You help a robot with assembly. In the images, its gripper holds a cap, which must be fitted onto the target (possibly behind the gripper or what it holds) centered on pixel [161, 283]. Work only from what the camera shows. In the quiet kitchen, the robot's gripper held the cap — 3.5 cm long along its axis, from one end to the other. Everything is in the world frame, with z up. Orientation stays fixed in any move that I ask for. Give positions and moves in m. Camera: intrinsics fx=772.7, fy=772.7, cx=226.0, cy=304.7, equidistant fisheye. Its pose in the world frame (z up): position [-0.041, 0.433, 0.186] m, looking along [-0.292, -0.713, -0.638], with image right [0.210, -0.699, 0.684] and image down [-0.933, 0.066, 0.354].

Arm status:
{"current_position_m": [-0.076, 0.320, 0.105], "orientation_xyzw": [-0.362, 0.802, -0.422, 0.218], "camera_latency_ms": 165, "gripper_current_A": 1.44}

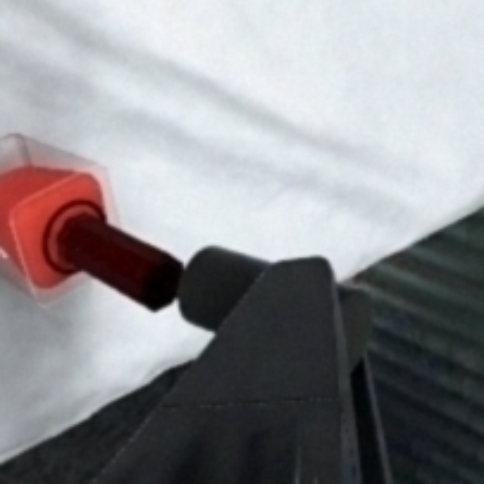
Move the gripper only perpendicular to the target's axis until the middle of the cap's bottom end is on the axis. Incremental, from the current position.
[-0.002, 0.006, 0.000]
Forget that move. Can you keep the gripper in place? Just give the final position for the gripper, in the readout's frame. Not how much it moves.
[-0.076, 0.320, 0.105]
